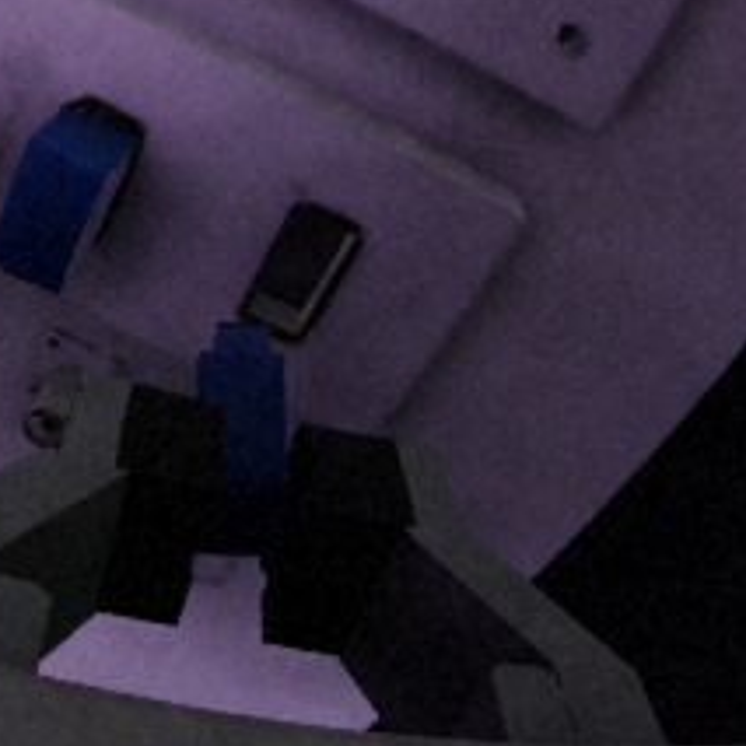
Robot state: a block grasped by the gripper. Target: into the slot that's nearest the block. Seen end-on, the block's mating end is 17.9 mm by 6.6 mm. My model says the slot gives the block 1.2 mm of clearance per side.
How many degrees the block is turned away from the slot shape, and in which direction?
24° counterclockwise
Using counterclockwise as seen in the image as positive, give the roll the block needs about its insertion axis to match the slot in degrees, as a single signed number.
-24
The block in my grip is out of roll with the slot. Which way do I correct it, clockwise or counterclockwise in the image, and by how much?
Clockwise, by 24°.
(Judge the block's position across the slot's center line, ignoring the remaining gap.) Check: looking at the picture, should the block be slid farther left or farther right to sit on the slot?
Farther right
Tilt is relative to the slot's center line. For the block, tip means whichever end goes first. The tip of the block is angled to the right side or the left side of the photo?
It is angled to the left side.
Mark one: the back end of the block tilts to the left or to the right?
right
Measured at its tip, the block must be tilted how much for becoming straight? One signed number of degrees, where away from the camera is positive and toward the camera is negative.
-6°
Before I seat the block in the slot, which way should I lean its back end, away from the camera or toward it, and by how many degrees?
Away from the camera, by 6 degrees.
